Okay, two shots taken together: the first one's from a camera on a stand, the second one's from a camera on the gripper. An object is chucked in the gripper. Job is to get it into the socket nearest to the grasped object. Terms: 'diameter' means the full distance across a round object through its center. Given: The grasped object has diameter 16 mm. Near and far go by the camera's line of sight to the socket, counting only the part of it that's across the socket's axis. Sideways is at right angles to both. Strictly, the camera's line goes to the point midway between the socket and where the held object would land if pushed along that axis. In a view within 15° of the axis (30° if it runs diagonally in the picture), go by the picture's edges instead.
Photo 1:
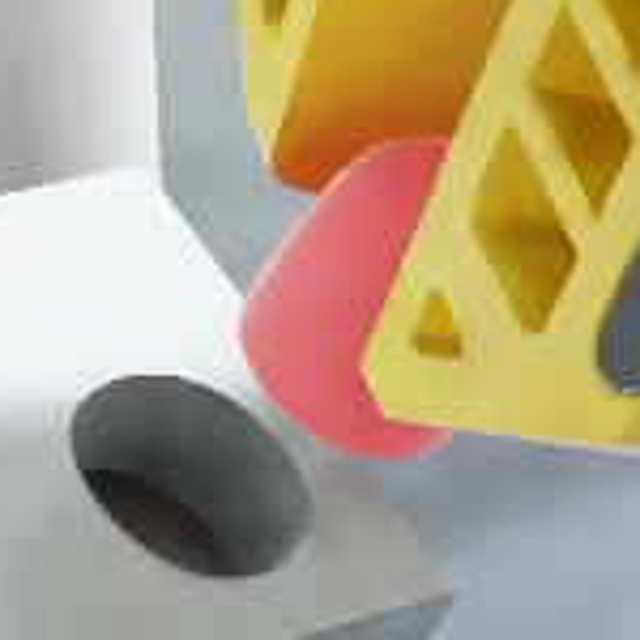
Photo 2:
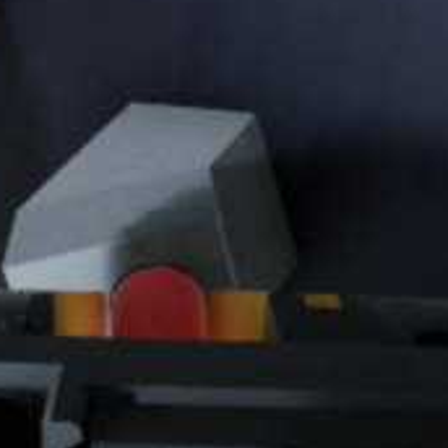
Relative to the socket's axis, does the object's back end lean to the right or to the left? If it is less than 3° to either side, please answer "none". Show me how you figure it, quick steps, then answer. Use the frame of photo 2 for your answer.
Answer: Leading end at (158, 306)
10 mm back along its center line: (158, 337)
If it were straight, that would be at (159, 338)
The difference has a component of 0.8 px to the left
At about 6.17 px/mm, that's 0.8 / 6.17 = 0.1 mm
Its back end leans asin(0.1 / 10) = 1° that way, so its leading end points to the right
Answer: none

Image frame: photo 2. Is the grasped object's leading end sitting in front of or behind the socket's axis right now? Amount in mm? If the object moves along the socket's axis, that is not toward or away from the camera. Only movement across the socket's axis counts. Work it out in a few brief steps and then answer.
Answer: Photo 2: leading end at (158, 306), socket at (157, 305)
Photo 1: leading end at (345, 371), socket at (192, 474)
Let g be the gap along the axis, d the offset away from photo 2's camera, and s the offset to the right in photo 2
s ≈ 0.3 mm
In photo 2 it looks 0.1 mm out along the axis: 0.51 g + 0.86 d = 0.1
In photo 1 it looks 11.3 mm out along the axis: 0.76 g - 0.48 d - 0.44 s = 11.3
Solving: g = 11.0 mm, d = -6.4 mm
Answer: In front, 6.4 mm

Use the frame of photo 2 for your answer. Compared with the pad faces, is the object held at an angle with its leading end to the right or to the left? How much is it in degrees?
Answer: 0°
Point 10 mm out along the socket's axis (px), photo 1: (257, 378)
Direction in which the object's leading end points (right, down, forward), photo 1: [-0.45, 0.61, 0.65]
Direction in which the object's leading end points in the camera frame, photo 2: [0.03, -0.57, 0.82]
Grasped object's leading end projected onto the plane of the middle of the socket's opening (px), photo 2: (158, 275)
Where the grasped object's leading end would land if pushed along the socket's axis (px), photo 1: (272, 476)

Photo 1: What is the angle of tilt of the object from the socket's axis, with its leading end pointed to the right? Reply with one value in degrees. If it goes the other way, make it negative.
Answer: 0
